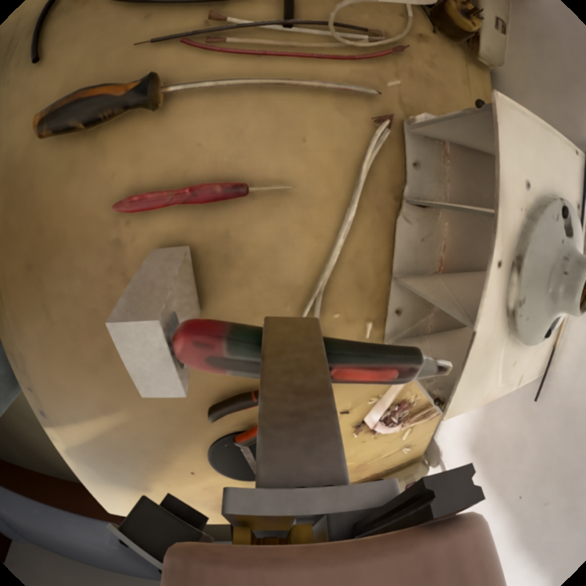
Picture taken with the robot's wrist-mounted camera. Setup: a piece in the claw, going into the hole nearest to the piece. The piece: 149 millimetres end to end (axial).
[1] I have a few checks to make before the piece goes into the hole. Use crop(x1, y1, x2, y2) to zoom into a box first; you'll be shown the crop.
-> crop(120, 220, 390, 490)
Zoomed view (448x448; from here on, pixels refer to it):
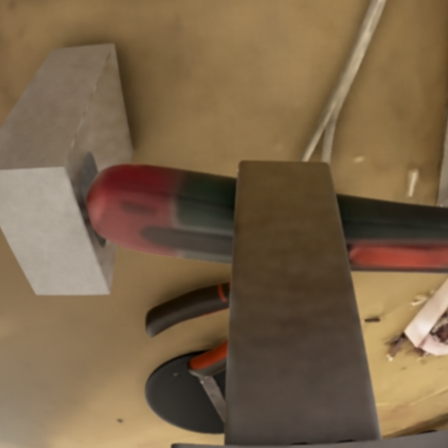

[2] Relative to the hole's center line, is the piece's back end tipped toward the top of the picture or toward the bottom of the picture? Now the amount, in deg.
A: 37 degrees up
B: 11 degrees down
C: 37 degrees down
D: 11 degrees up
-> B

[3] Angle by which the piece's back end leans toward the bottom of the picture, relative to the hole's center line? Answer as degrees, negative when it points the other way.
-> 11

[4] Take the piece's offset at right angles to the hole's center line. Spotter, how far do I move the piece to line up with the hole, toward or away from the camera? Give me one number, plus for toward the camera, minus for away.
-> -7.9 mm

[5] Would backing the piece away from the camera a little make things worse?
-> No

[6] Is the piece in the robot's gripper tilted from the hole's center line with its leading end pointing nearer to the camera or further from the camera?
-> Further

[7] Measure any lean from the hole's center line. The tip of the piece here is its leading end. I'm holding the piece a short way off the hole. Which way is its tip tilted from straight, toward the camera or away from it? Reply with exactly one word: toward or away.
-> away
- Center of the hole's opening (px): (96, 201)
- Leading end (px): (97, 201)
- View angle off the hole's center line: 74 degrees
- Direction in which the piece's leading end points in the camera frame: [-0.99, -0.10, 0.02]
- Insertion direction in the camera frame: [-0.99, 0.07, -0.15]
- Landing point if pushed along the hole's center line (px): (89, 202)
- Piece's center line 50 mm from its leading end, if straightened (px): (249, 192)
